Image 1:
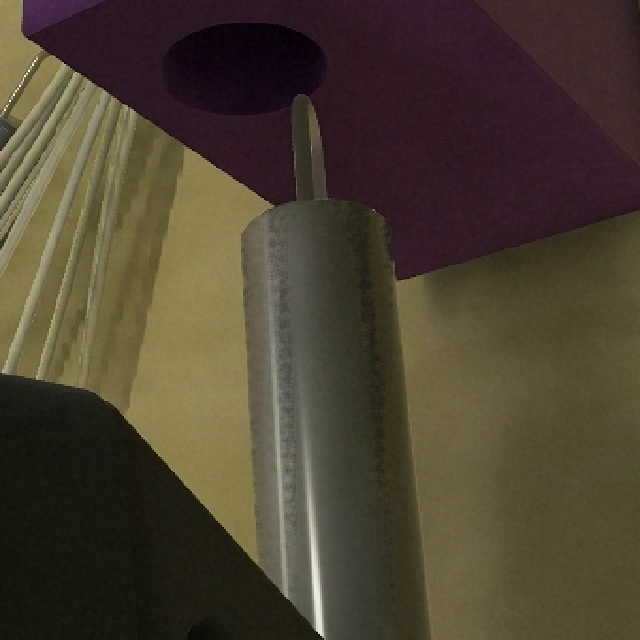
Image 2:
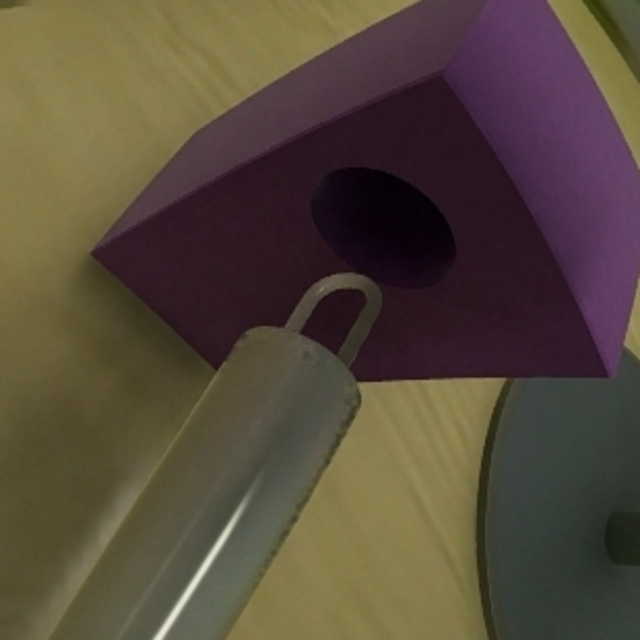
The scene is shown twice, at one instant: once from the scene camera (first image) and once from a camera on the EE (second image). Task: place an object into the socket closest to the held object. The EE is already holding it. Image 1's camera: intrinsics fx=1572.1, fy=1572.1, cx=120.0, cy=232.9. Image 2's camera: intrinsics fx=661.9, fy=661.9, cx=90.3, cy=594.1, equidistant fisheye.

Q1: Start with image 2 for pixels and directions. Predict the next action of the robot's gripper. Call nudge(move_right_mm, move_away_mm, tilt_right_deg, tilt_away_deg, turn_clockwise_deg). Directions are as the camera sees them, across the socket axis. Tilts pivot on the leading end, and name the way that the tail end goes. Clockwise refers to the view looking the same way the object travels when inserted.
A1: nudge(-0.2, -8.2, -1, -1, 0)
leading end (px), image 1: (304, 101)
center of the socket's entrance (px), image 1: (242, 71)
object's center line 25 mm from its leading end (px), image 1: (318, 282)
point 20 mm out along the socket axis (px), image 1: (247, 214)
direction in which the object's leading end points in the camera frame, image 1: [-0.01, -0.88, 0.47]
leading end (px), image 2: (356, 275)
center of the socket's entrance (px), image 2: (381, 231)
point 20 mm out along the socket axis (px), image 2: (319, 333)
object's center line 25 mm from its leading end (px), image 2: (278, 410)
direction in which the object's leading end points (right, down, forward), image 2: [0.53, -0.84, 0.05]
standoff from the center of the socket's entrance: 3 mm
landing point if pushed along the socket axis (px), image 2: (363, 264)
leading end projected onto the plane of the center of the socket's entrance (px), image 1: (303, 83)
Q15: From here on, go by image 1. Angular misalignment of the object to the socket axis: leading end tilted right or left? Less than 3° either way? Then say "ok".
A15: ok
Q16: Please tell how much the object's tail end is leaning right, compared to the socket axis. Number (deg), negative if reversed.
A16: +1.2
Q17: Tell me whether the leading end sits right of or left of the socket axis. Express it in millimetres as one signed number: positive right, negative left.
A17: +7
